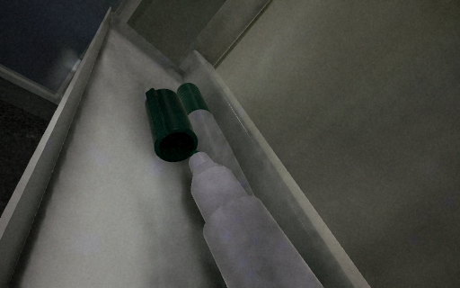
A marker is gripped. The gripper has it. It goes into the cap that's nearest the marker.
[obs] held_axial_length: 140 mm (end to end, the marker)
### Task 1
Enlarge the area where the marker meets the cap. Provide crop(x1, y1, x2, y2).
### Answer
crop(100, 60, 300, 260)
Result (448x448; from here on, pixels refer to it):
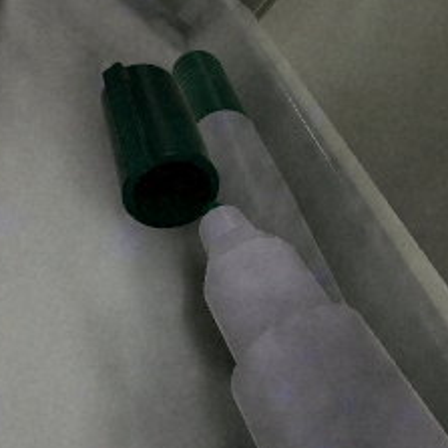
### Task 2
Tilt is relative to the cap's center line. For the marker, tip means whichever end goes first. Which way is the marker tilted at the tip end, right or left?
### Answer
Left
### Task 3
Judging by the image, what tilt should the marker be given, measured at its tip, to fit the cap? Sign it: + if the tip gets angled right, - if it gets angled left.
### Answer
6°
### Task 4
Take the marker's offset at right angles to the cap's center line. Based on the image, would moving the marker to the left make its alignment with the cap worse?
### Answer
No
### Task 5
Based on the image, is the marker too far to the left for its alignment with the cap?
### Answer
No
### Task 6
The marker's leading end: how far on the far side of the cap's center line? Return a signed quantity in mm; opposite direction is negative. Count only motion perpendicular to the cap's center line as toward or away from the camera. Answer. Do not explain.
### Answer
-5.9
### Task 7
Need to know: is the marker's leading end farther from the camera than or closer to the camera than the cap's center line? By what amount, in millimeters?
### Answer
5.9 mm closer
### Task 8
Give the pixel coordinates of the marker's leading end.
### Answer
[211, 207]
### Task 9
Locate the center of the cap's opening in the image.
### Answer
[173, 193]
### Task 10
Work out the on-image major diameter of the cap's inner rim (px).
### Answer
80
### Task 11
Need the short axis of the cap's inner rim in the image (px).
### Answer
59
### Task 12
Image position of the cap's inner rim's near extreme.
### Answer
[161, 163]
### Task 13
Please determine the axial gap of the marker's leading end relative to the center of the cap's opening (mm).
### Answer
13.0
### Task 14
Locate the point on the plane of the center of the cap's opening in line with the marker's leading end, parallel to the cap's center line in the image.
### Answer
[191, 159]
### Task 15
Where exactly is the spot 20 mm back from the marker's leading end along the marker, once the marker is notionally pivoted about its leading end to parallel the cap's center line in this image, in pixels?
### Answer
[249, 305]
